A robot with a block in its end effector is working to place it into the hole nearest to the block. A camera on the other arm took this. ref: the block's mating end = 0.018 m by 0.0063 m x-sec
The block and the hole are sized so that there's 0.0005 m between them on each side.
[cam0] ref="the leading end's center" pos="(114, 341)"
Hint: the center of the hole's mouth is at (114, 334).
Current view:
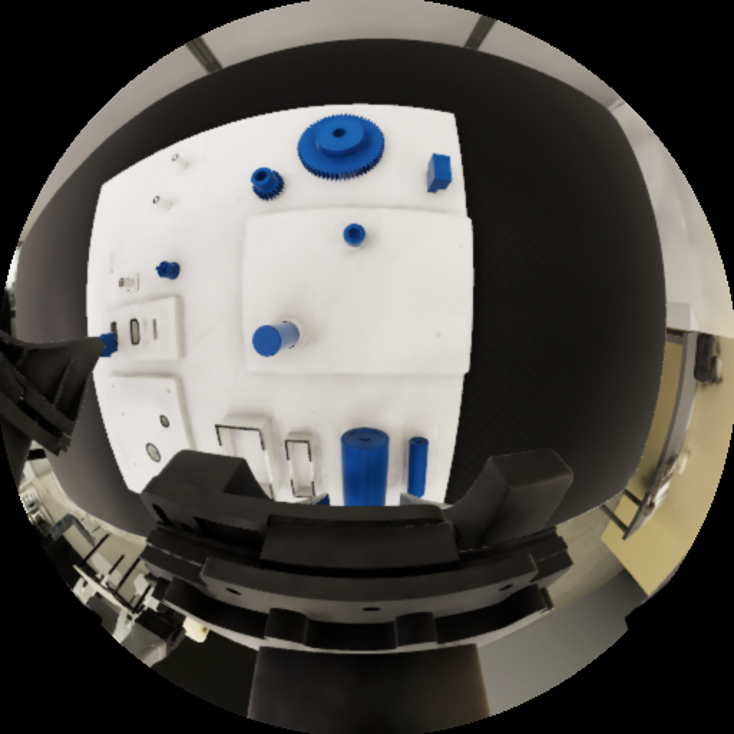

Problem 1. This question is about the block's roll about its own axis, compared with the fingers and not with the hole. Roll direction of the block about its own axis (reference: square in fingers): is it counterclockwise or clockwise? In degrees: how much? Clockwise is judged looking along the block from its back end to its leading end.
Hard to tell from this view: somewhere between 30° clockwise and 4° counterclockwise. A closer look or another angle would help.

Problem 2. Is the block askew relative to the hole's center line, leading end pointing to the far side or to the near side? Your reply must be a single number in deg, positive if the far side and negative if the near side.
-1

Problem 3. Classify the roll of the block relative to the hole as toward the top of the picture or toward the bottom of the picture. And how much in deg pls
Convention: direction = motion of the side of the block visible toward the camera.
Can't tell exactly from this view: somewhere between 8° up and 26° down. A closer look or another angle would help.

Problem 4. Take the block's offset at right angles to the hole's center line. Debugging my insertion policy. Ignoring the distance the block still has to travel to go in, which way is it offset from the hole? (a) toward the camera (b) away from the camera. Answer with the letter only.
a

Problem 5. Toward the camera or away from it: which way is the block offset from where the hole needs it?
Toward

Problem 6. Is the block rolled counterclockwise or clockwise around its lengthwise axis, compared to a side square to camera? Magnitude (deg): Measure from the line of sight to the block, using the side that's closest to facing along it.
Can't tell exactly from this view: probably between 47° clockwise and 13° clockwise. I'd look again from closer, or from another side.

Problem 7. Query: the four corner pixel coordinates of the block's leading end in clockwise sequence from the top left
(111, 331), (114, 331), (117, 350), (114, 350)

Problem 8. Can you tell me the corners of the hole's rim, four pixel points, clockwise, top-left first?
(111, 324), (115, 324), (116, 344), (113, 344)

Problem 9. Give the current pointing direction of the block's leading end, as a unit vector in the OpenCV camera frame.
[0.00, -0.39, 0.92]

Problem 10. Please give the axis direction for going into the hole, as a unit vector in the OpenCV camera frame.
[-0.01, -0.21, 0.98]

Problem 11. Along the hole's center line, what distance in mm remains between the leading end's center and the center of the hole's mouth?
7.5 mm

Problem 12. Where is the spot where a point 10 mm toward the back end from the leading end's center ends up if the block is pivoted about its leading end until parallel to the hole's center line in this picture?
(106, 342)

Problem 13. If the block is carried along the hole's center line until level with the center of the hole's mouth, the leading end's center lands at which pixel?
(120, 340)
